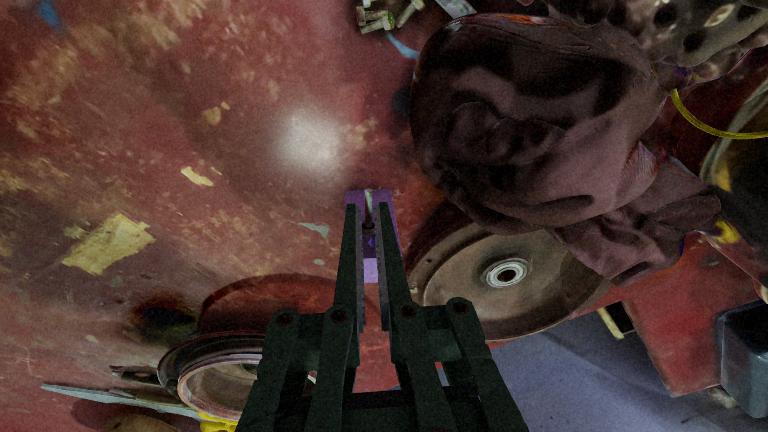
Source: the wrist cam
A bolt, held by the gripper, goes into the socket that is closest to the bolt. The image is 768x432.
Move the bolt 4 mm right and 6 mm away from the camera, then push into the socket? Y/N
No. Swing the bolt's tail end 7° toward the camera, pivoting on its leading end. Then make that move, and guide it straight in.
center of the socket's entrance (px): [376, 242]
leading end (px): [368, 230]
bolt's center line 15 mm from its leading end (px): [367, 208]
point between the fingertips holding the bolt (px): [368, 222]
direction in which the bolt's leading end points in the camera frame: [0.00, 0.84, 0.55]
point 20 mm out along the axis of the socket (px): [375, 217]
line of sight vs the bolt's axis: 54°
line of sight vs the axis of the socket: 46°
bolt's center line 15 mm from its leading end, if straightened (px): [367, 210]
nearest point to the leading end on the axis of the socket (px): [375, 223]
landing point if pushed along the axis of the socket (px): [368, 249]
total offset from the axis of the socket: 7 mm
